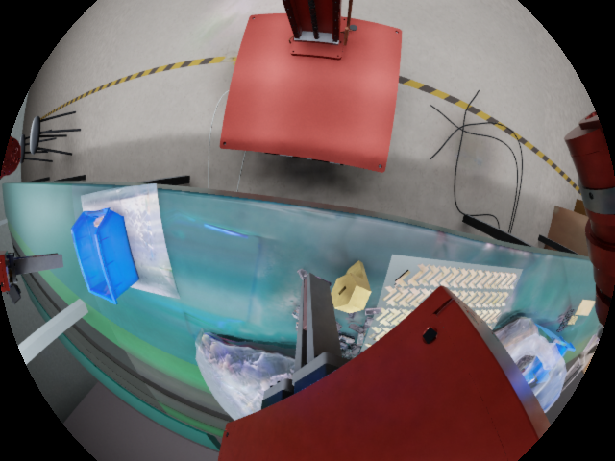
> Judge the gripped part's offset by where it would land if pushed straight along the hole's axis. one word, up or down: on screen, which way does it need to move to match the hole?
up
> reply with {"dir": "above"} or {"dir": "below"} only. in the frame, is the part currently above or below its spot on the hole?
{"dir": "below"}
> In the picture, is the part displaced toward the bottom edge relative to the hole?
Yes
